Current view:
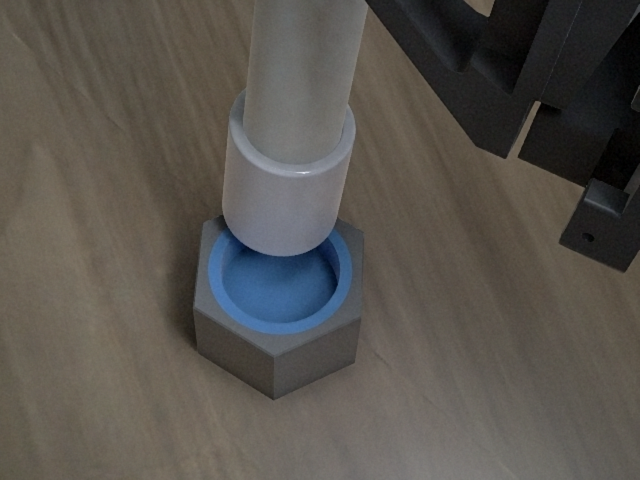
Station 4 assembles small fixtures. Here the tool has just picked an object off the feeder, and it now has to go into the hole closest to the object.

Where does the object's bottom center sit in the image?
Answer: (279, 208)
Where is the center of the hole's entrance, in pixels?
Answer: (280, 268)
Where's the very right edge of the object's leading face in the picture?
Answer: (336, 212)
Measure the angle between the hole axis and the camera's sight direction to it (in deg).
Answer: 27
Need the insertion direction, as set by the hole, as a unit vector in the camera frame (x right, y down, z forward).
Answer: [-0.04, 0.48, 0.88]
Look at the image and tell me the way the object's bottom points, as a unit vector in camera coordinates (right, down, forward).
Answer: [-0.11, 0.51, 0.85]
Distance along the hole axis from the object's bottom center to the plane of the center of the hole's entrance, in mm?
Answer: 3.5 mm
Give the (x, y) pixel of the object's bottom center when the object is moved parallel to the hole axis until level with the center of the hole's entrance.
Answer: (279, 214)
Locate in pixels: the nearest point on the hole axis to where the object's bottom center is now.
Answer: (280, 263)
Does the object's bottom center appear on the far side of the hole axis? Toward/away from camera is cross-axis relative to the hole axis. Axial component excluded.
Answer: yes
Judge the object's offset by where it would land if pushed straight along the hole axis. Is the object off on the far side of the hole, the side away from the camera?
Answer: Yes
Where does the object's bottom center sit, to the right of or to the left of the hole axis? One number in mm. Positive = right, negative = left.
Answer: -0.5
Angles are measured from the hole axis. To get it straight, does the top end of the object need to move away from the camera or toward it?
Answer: Toward
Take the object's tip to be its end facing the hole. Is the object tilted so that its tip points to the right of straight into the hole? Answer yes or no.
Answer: no
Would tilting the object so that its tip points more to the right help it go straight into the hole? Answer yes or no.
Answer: yes
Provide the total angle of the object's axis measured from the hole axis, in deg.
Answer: 5
